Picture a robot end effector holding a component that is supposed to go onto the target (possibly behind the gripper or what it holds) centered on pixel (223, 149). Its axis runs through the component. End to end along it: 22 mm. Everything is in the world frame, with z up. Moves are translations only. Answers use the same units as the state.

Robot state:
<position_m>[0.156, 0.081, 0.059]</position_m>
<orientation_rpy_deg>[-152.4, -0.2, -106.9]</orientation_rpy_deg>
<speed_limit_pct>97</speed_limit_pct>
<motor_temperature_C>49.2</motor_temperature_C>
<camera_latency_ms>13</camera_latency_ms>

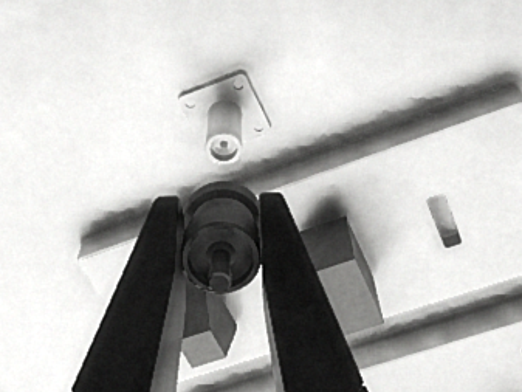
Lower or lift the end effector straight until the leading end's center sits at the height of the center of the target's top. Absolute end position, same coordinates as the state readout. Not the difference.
[0.156, 0.081, 0.030]
